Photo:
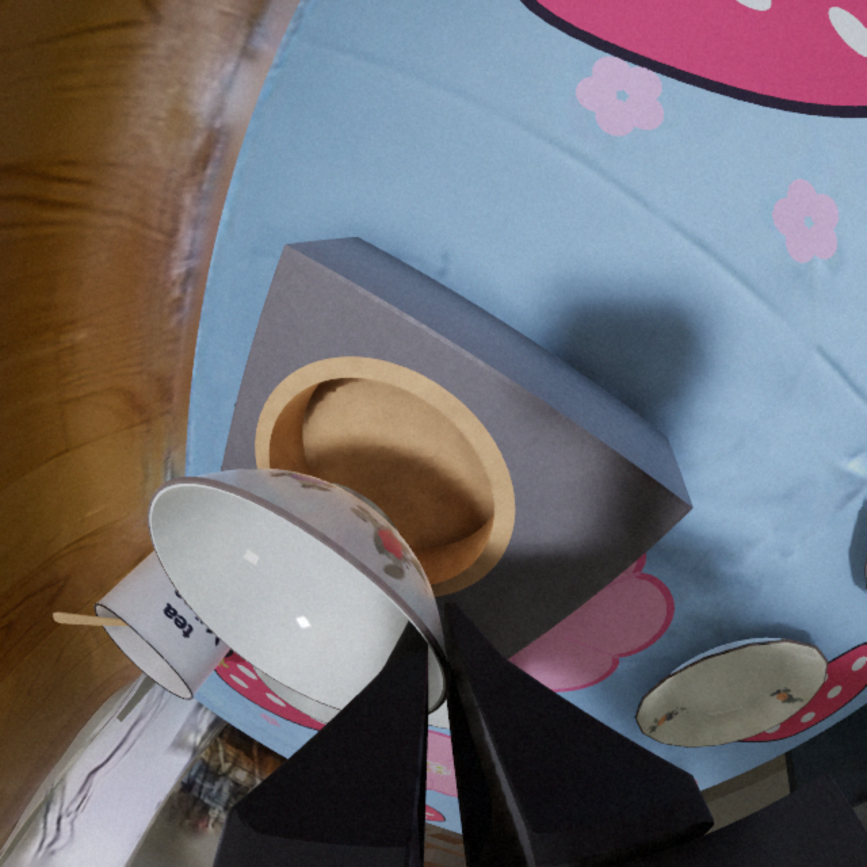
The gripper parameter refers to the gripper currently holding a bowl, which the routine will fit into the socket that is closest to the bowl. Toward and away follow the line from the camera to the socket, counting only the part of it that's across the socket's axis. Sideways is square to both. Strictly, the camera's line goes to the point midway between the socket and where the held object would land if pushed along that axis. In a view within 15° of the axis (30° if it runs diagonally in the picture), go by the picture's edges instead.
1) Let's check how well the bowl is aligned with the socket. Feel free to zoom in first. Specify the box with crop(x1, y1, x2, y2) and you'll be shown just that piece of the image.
crop(170, 260, 620, 710)
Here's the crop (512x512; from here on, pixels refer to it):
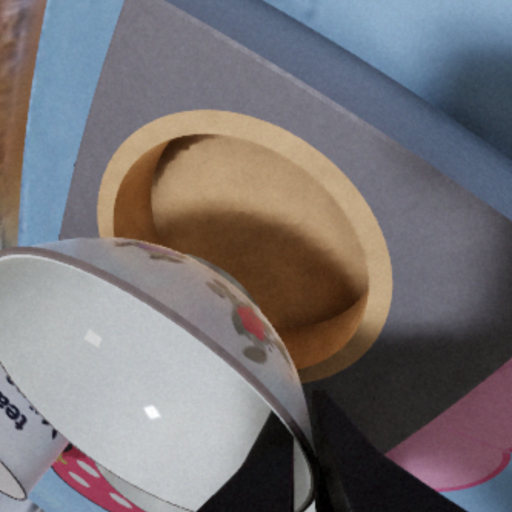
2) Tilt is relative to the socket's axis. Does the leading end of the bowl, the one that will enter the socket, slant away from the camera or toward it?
toward
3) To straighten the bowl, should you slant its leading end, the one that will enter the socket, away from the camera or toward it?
away
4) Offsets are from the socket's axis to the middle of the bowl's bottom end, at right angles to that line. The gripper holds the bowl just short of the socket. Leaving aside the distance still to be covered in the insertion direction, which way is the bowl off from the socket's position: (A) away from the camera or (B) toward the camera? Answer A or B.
A
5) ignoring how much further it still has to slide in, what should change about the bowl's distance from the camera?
make it closer
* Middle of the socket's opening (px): (228, 268)
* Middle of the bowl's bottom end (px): (198, 313)
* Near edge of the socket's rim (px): (303, 168)
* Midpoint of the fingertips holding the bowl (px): (301, 415)
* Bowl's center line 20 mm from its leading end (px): (160, 365)
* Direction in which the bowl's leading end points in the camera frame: [0.32, -0.48, 0.81]
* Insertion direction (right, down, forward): [0.29, -0.43, 0.85]
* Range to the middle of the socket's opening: 13.9 cm
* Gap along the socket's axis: 13.7 mm
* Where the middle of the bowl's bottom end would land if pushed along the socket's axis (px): (219, 284)
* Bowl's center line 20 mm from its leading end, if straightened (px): (161, 362)
